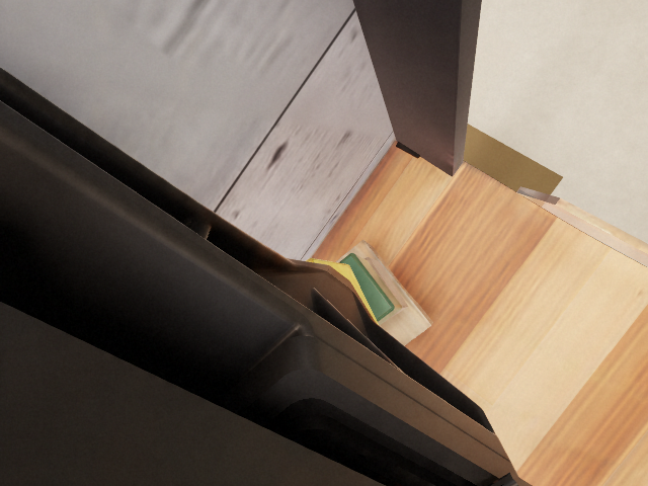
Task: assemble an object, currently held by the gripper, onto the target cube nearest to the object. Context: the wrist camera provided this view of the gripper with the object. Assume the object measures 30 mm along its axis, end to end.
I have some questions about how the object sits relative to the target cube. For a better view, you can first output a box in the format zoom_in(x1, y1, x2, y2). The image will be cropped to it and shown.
zoom_in(250, 190, 470, 410)
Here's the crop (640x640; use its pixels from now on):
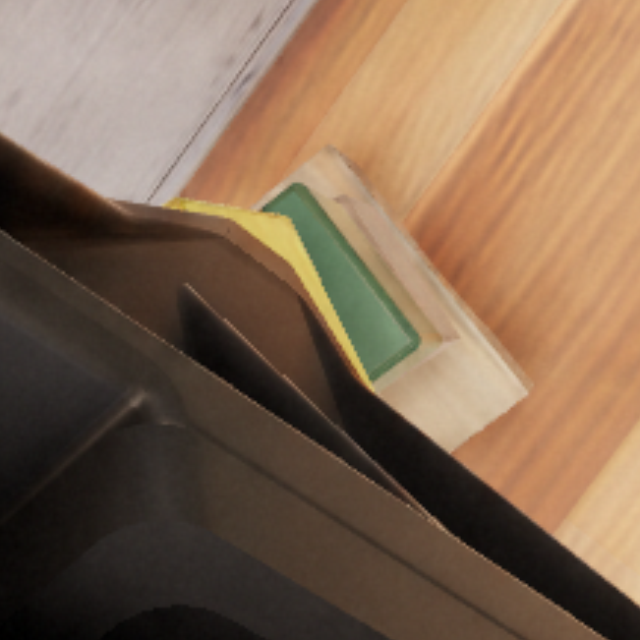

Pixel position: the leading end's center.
x=249, y=358

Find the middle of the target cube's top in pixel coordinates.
x=281, y=318

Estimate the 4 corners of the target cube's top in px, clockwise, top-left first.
x=148, y=294, x=297, y=175, x=425, y=343, x=264, y=465

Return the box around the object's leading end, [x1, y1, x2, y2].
[128, 212, 387, 505]

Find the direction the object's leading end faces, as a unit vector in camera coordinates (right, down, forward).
[0.48, 0.12, 0.87]

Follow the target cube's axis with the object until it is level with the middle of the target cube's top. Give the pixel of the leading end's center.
x=268, y=357

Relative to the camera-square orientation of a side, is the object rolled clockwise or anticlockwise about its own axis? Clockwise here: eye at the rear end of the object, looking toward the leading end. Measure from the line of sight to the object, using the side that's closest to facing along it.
Anticlockwise

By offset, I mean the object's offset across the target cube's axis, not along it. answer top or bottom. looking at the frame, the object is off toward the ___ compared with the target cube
bottom

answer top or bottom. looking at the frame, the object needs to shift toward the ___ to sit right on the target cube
top

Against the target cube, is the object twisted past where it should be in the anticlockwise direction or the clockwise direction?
clockwise

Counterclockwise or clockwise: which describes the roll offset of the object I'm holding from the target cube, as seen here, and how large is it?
Clockwise, 9°.

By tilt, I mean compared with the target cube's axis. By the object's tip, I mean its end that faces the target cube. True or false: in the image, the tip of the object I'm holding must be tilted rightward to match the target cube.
False

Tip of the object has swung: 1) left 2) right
2
